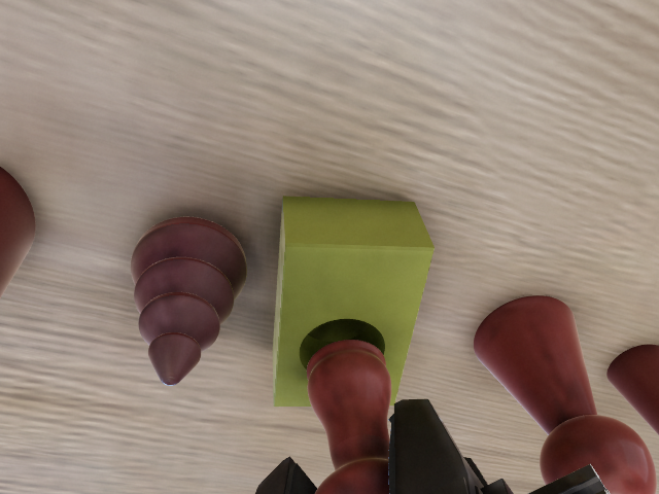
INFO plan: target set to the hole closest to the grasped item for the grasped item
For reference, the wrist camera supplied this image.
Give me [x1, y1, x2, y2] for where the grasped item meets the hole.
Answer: [200, 234, 460, 494]
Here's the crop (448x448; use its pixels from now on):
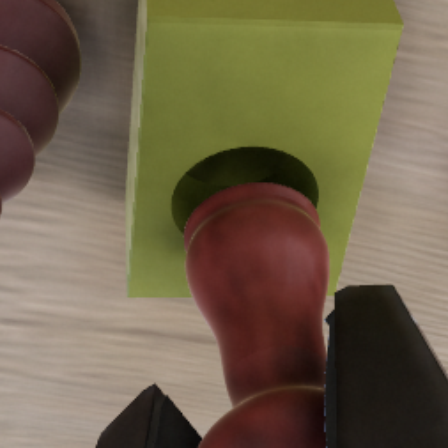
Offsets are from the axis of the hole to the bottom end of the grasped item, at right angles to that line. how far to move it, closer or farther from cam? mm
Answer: closer, 4.6 mm
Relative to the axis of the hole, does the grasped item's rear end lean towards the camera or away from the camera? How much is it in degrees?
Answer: towards, 1°
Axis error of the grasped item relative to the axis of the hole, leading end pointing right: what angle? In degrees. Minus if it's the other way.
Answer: -1
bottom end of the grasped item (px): (251,230)
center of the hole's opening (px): (245,202)
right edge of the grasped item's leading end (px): (319,219)
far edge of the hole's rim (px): (253,252)
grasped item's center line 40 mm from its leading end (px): (287,432)
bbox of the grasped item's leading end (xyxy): [183, 179, 319, 277]
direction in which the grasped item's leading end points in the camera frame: [-0.10, -0.55, 0.83]
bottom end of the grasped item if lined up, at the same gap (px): (246,212)
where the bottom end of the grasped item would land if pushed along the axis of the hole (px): (249,219)
